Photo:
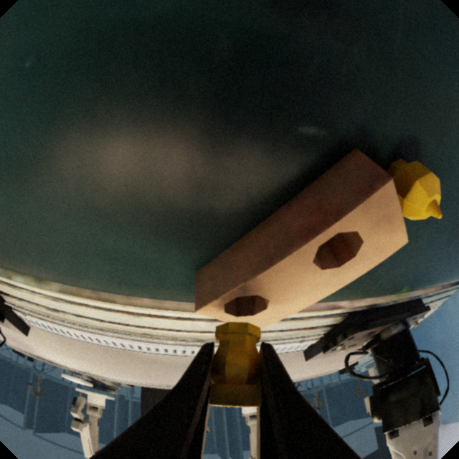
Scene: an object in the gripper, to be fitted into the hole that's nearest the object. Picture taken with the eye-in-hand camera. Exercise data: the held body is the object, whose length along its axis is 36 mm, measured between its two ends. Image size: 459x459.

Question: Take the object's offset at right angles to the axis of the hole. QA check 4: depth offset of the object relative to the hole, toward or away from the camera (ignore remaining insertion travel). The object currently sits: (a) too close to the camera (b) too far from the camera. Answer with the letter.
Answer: a
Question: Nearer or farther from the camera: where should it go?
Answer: farther
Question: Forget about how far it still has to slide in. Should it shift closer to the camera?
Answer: No
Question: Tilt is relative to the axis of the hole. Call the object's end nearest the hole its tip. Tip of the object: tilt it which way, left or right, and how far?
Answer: 7° to the left
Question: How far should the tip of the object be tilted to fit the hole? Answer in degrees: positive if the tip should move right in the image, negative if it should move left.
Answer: -7°
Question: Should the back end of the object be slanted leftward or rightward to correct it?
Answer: It should be slanted rightward.
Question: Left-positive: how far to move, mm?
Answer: -5 mm
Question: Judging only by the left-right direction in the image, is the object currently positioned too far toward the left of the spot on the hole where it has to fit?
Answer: Yes
